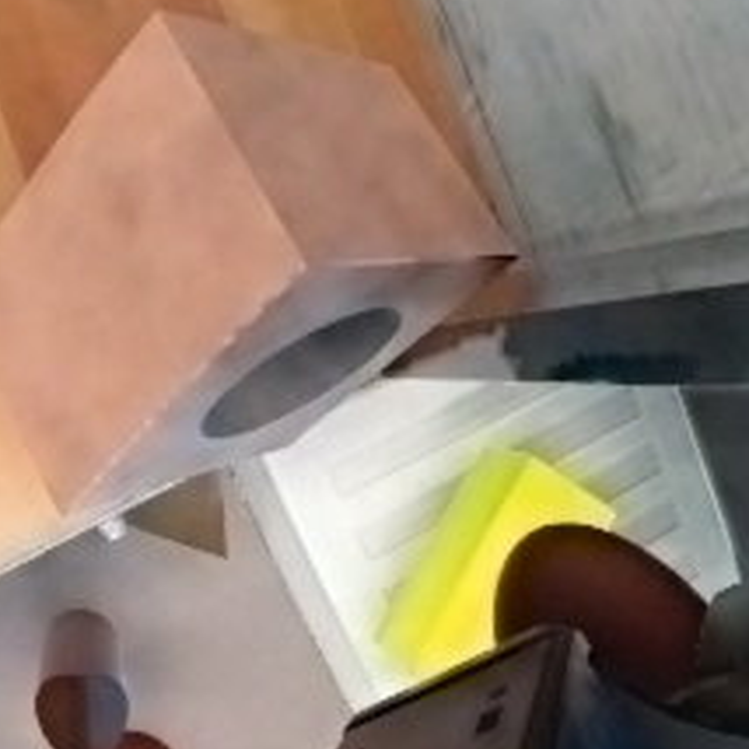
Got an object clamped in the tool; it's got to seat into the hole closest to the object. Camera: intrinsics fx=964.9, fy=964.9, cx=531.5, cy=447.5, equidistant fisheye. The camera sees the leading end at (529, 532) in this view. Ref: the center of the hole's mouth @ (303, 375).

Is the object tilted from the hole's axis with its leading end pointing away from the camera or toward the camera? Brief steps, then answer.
If it were straight, the object would be seen about 90° from end-on
It's seen about 87° from end-on
Its tail end leans 90 - 87 = 3° toward the camera, so its leading end points away from the camera
Final answer: away
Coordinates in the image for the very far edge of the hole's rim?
(321, 395)
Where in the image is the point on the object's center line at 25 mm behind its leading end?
(608, 657)
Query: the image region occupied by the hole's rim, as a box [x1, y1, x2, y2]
[200, 307, 402, 438]
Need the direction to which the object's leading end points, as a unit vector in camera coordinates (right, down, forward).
[-0.53, -0.84, 0.13]
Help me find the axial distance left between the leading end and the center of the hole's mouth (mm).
43.5 mm
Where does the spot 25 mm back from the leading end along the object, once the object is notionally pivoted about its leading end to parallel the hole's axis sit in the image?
(608, 656)
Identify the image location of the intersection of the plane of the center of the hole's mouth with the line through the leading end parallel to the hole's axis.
(394, 318)
